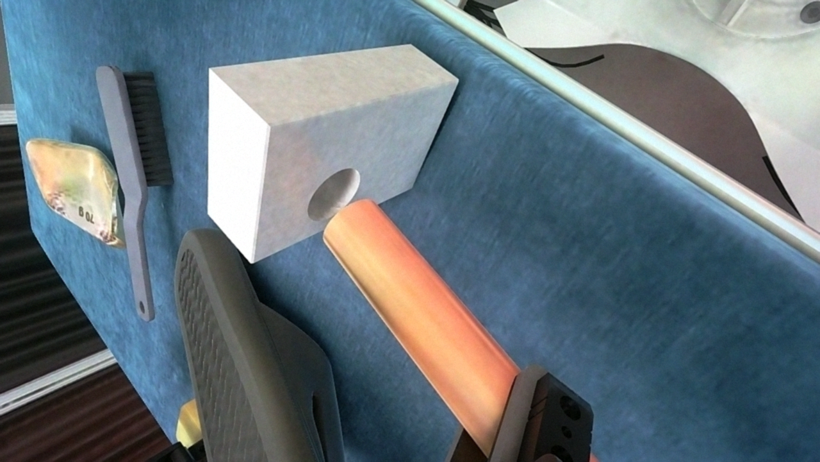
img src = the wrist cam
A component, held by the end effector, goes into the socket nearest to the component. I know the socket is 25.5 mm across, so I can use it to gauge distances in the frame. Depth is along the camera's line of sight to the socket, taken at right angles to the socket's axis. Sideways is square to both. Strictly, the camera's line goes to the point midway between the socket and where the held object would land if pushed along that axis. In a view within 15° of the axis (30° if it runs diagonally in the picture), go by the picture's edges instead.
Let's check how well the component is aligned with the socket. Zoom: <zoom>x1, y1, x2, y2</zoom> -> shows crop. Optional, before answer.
<zoom>260, 90, 560, 390</zoom>
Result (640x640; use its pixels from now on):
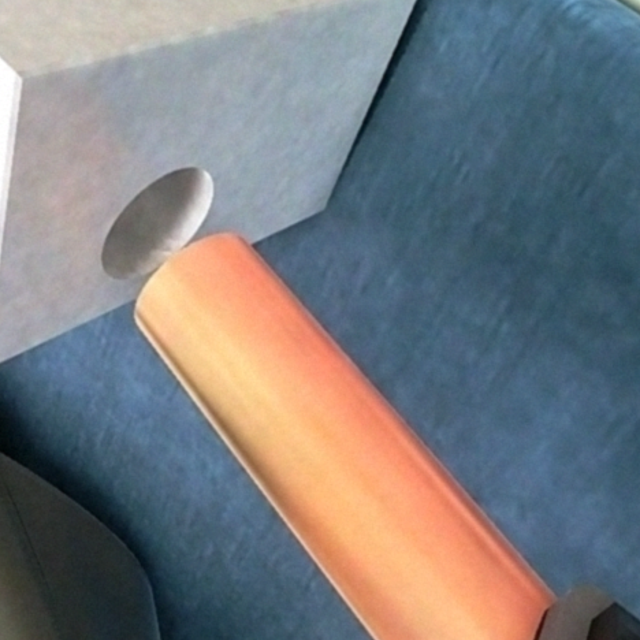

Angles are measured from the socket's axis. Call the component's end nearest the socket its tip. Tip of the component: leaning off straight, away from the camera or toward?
Away

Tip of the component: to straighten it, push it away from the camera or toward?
Toward

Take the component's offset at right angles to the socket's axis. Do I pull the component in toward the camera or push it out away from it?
Pull it in toward the camera, 2.7 mm.

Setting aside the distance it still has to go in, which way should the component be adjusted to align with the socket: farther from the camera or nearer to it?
Nearer

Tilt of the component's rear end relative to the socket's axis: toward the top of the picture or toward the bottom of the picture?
down

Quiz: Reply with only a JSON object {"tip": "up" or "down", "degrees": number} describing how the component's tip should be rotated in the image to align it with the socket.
{"tip": "down", "degrees": 5.9}

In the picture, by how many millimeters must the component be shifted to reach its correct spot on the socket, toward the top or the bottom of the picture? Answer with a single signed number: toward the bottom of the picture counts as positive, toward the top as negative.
-3.3 mm

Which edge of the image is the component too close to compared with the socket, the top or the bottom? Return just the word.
bottom
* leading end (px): [191, 281]
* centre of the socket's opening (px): [159, 225]
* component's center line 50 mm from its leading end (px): [368, 499]
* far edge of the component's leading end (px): [212, 301]
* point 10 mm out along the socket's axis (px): [196, 260]
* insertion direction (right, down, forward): [-0.70, -0.65, 0.31]
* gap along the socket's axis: 11.0 mm
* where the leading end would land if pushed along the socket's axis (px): [151, 242]
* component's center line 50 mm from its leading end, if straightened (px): [393, 478]
